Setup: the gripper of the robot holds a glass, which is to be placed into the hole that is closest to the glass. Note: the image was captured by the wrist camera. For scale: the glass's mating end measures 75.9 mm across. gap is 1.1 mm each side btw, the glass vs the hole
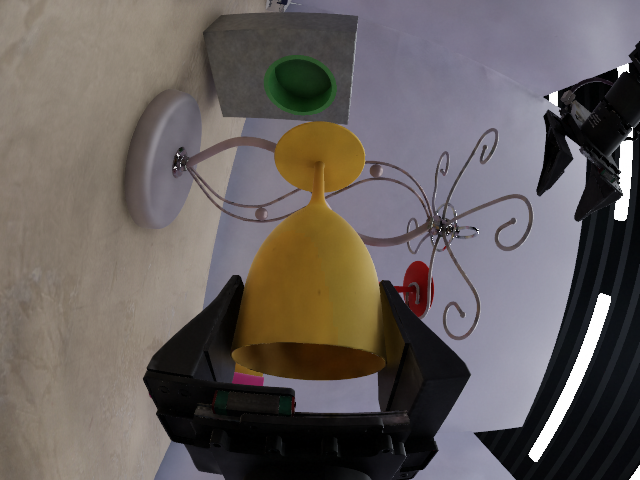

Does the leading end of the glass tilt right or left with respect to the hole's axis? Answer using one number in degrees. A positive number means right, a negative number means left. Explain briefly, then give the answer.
Leading end at (319, 158)
50 mm back along its center line: (317, 201)
If it were straight, that would be at (311, 206)
The difference has a component of 4.3 px right
At about 1.36 px/mm, that's 4.3 / 1.36 = 3.2 mm
Its rear end leans asin(3.2 / 50) = 4° that way, so its leading end points left
Answer: -4

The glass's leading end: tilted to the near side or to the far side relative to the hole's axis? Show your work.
Leading end at (319, 158)
50 mm back along its center line: (317, 201)
If it were straight, that would be at (311, 206)
The difference has a component of 5.2 px to the near side
At about 0.81 px/mm, that's 5.2 / 0.81 = 6.4 mm
Its rear end leans asin(6.4 / 50) = 7° that way, so its leading end points to the far side
Answer: far side

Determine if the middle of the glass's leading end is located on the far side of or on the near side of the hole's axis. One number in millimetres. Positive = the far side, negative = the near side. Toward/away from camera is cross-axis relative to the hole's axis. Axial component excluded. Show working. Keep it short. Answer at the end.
Leading end at (319, 158), hole at (299, 86)
Gap along the axis ≈ 143.2 mm
Pushed straight in, it lands at (336, 74)
Its miss has a component of 21.6 px to the near side
Scale that way ≈ 0.69 px/mm
Offset = 21.6 / 0.69 = 31.3 mm
Answer: -31.3
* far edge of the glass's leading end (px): (310, 189)
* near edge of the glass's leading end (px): (331, 121)
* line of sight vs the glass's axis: 39°
